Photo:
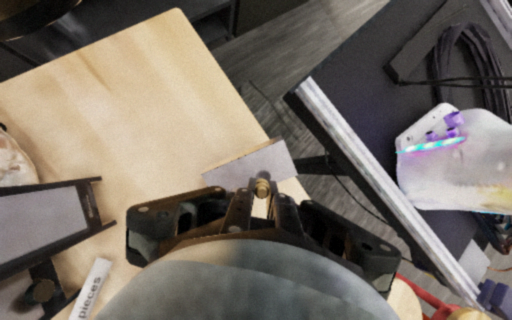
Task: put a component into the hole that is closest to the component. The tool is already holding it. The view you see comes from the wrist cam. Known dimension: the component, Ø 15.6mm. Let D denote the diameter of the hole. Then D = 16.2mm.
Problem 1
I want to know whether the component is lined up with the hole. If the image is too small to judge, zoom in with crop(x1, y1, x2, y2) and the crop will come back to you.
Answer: crop(220, 120, 320, 220)
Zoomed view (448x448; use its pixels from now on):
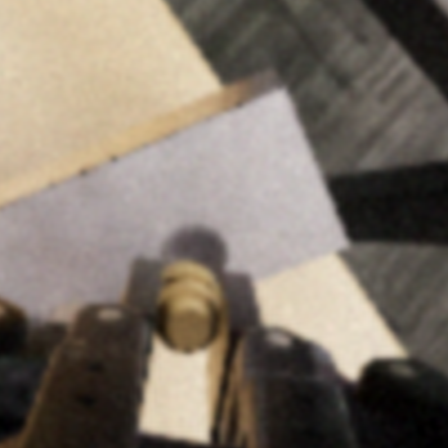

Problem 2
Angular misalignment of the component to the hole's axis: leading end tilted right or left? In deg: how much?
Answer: left, 1.8°

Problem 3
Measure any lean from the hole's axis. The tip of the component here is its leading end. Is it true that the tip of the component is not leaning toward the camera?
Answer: Yes

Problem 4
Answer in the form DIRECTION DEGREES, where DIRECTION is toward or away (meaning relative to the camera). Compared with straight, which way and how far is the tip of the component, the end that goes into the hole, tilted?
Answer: away 11.9

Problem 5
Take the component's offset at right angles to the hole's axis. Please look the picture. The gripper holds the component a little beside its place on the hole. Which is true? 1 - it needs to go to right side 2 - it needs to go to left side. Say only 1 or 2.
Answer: 1

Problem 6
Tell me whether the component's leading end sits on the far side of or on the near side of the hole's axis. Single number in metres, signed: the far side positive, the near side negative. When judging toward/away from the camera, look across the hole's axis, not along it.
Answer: 0.0004

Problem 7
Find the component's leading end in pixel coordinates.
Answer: [184, 296]

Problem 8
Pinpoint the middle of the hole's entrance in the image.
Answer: [194, 255]

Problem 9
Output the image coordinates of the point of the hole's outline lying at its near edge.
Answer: [193, 224]

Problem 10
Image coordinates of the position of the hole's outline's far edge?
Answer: [194, 286]

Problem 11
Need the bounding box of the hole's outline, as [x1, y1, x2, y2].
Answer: [161, 224, 227, 286]

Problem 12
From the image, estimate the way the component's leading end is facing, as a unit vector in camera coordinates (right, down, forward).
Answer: [0.00, -0.12, 0.99]

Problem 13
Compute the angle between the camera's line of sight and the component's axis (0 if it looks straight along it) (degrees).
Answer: 14.9°

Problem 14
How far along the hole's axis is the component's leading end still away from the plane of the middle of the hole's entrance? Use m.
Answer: Can't tell exactly at this size: roughly 0.0130 to 0.0340 m. A closer look would help.

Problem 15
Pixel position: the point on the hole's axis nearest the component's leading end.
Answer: [195, 294]

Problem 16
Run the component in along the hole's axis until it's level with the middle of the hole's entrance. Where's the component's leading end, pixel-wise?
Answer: [183, 257]

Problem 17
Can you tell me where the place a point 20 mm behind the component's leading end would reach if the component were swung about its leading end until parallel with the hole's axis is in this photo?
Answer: [184, 343]
